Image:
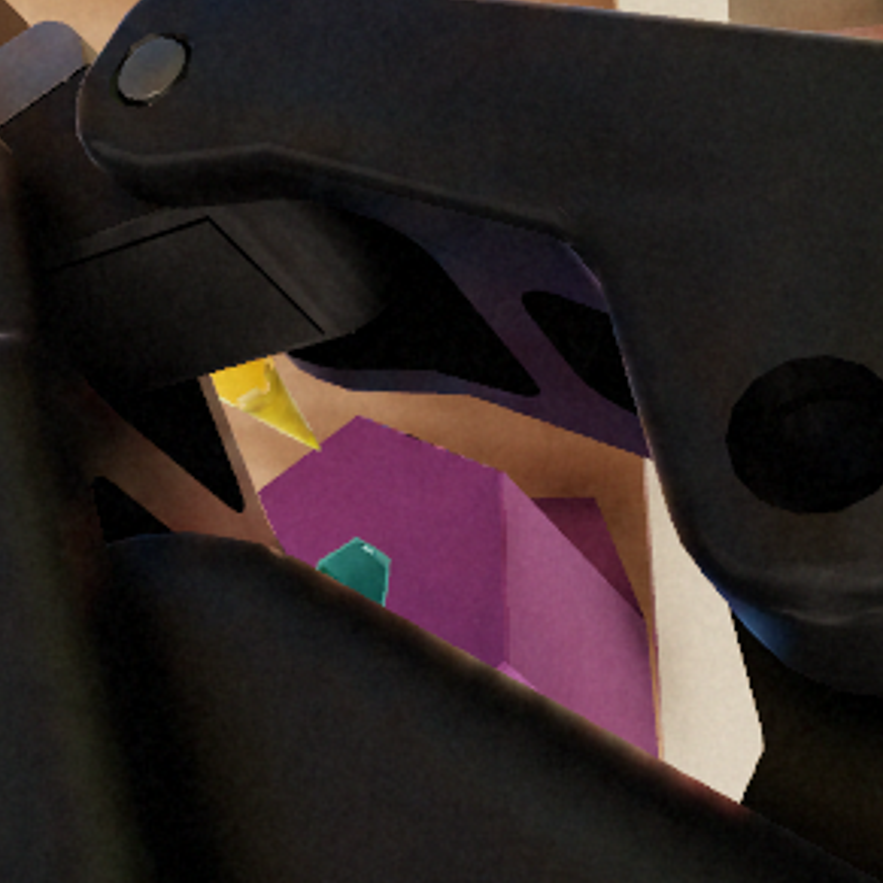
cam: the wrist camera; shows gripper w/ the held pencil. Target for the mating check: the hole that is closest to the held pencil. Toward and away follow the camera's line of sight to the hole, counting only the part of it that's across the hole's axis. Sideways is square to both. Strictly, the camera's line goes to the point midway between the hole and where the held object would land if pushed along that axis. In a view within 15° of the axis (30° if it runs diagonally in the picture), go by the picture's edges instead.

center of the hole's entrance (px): [350, 583]
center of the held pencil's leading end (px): [319, 448]
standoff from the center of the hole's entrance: 15.8 mm
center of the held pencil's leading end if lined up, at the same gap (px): [284, 527]
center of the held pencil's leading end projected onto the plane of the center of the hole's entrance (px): [381, 507]
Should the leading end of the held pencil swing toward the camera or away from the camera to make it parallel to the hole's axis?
away
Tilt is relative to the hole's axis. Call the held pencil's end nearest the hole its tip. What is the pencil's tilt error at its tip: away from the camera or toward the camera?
The tip is off by 2° toward the camera.
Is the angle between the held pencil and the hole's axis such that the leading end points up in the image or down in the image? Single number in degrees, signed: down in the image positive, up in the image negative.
1
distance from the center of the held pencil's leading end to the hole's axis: 10.0 mm
